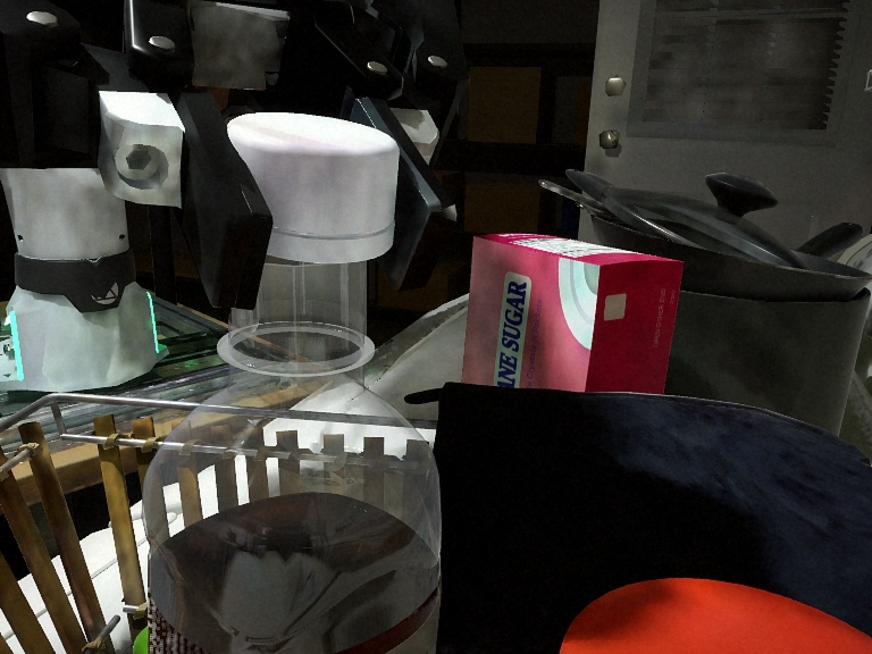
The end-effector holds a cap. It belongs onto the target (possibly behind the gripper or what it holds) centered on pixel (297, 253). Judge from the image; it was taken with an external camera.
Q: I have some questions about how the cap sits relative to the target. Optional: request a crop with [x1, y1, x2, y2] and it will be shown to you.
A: [150, 40, 440, 330]
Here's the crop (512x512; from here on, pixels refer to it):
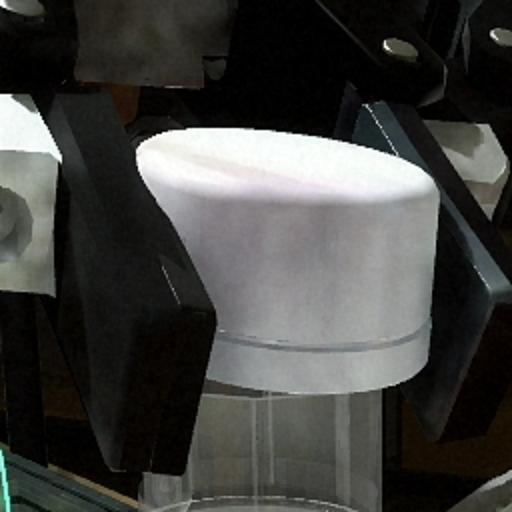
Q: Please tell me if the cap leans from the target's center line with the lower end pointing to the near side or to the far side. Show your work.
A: If it were straight, the cap would be seen about 81° from end-on
It's seen about 70° from end-on
Its back end leans 81 - 70 = 11° to the near side, so its lower end points to the far side
Final answer: Far side
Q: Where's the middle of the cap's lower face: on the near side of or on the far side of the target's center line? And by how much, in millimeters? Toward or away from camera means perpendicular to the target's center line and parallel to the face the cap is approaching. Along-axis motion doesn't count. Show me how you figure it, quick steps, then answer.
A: Lower end at (281, 340), target at (260, 376)
Gap along the axis ≈ 4.5 mm
Pushed straight on, it lands at (282, 380)
Its miss has a component of 4.7 px to the near side
Scale that way ≈ 1.69 px/mm
Offset = 4.7 / 1.69 = 2.8 mm
Final answer: 2.8 mm to the near side
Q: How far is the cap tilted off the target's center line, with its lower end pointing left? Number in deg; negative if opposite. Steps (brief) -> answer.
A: Lower end at (281, 340)
10 mm back along its center line: (287, 250)
If it were straight, that would be at (279, 246)
The difference has a component of 7.8 px right
At about 9.6 px/mm, that's 7.8 / 9.6 = 0.8 mm
Its back end leans asin(0.8 / 10) = 5° that way, so its lower end points left
Final answer: +5
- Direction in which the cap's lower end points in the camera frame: [-0.15, 0.89, 0.44]
